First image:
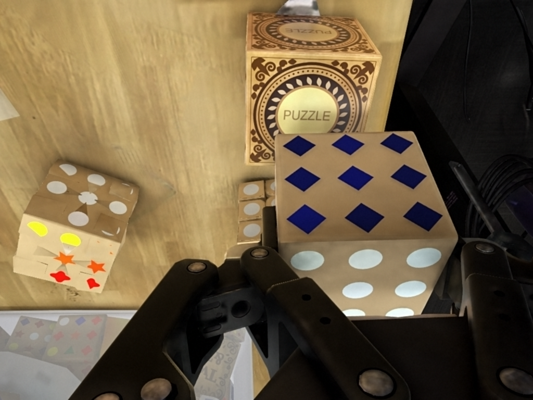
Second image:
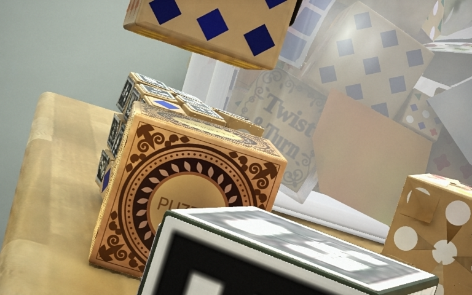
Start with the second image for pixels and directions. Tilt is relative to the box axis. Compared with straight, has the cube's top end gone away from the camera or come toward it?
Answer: Away
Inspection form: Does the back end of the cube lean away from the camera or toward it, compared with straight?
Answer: The back end leans 5° away from the camera.
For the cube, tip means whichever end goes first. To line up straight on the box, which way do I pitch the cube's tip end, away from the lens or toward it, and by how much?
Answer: Away from the lens, 5°
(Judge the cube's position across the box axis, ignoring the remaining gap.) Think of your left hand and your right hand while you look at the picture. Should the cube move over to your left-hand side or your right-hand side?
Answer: It should move over to the right-hand side.
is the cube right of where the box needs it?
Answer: no
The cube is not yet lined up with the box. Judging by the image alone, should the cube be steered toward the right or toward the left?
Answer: Toward the right
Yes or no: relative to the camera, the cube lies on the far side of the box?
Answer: Yes
